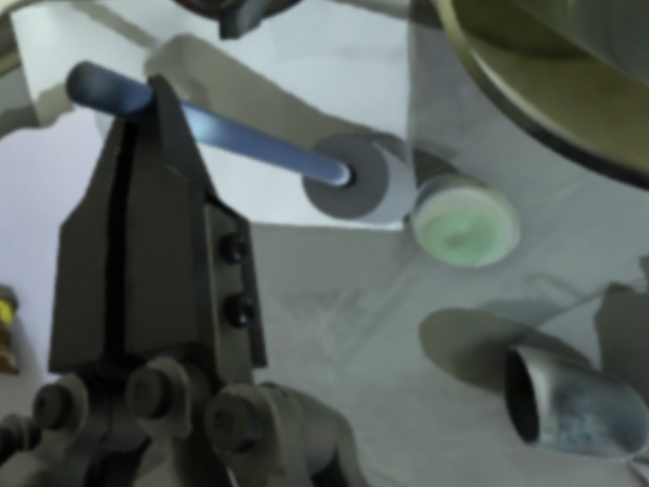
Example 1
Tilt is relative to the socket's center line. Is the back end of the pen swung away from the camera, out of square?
Yes
